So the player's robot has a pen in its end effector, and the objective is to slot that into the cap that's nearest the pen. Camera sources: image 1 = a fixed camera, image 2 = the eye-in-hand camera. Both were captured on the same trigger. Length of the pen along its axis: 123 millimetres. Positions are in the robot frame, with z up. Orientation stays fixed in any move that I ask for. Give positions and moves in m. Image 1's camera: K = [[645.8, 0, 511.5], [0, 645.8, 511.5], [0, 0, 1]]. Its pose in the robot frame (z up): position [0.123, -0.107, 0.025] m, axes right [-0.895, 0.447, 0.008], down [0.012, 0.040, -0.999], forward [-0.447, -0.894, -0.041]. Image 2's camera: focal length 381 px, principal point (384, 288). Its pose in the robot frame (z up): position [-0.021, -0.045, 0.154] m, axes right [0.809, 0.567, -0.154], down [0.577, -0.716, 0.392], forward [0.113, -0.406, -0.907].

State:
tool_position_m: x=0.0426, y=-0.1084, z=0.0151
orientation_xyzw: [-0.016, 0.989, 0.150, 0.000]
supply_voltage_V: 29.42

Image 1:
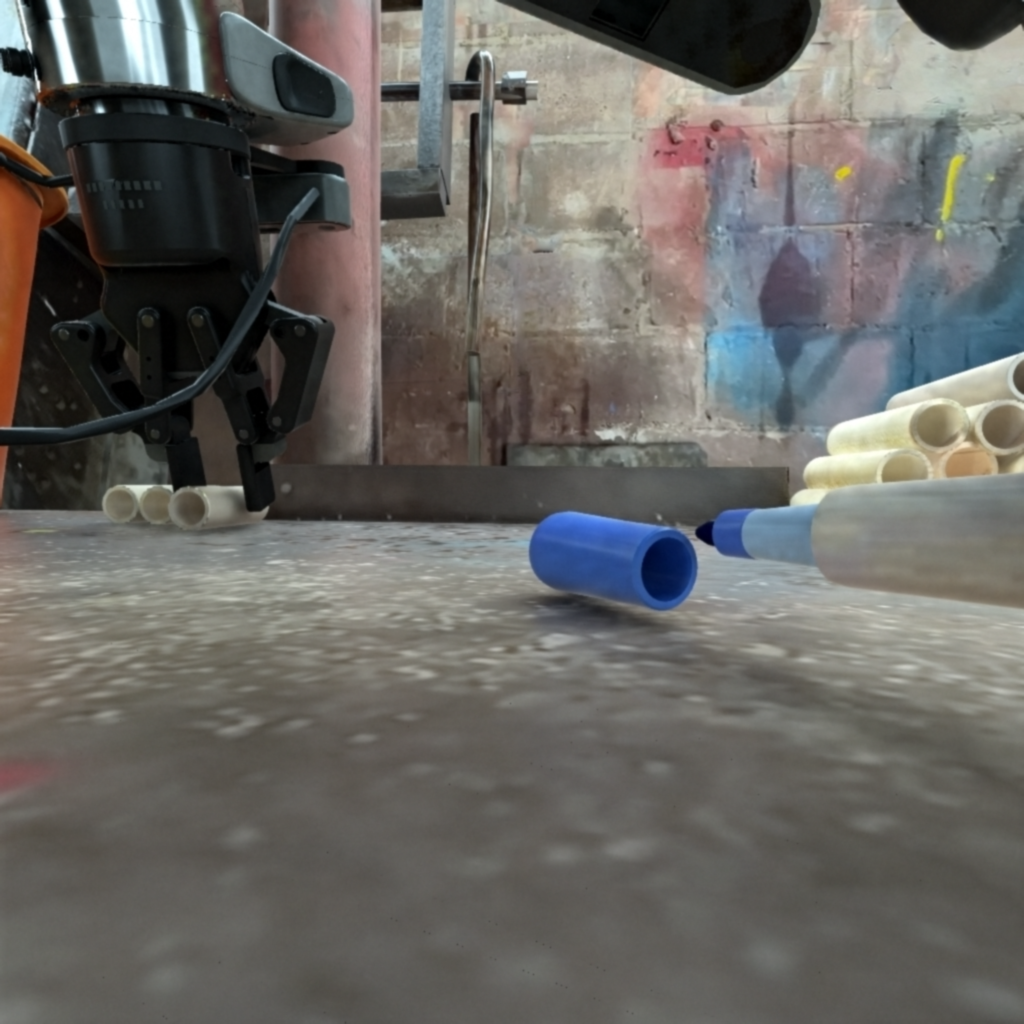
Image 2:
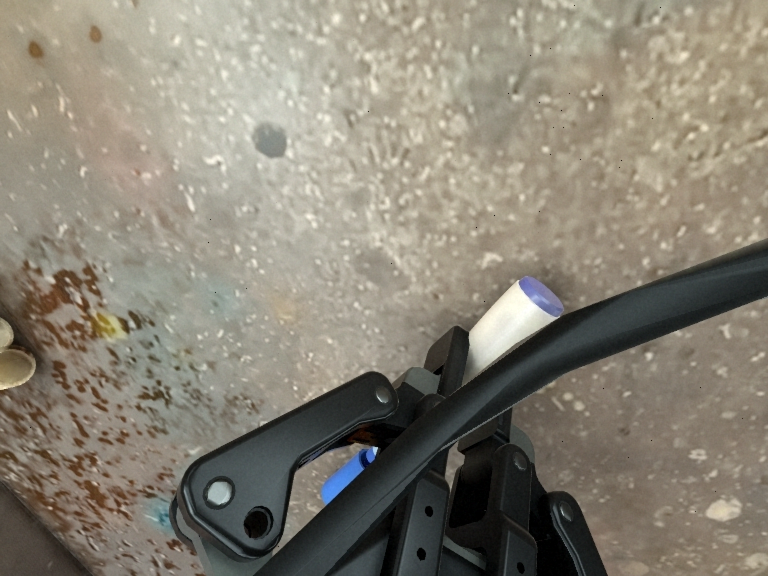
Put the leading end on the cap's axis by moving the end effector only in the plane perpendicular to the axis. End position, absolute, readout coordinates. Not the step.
x=0.0463, y=-0.1084, z=0.0085
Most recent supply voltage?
29.42 V
